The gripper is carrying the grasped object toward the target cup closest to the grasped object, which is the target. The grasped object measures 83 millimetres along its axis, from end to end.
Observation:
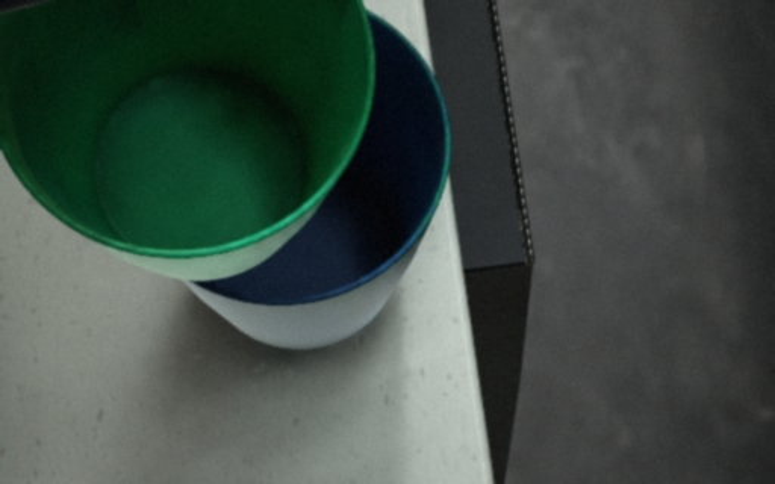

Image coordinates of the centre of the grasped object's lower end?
(200, 172)
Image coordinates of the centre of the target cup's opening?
(282, 143)
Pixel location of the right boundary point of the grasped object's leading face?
(310, 149)
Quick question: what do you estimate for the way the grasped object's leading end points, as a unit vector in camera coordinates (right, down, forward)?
[-0.01, 0.23, 0.97]
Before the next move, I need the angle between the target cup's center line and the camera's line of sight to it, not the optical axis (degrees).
21
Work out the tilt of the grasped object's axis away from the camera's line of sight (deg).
15
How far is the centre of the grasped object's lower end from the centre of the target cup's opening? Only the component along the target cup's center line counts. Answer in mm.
12.1 mm
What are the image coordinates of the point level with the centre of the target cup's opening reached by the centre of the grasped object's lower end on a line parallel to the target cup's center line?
(204, 189)
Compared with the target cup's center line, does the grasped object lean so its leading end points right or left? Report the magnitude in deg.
1 degree left
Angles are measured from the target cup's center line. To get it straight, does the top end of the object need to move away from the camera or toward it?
Away
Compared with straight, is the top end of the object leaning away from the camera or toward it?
Toward
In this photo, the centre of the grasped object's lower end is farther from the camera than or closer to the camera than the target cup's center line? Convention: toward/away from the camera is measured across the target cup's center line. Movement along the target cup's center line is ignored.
closer
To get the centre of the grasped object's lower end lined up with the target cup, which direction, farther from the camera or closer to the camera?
farther
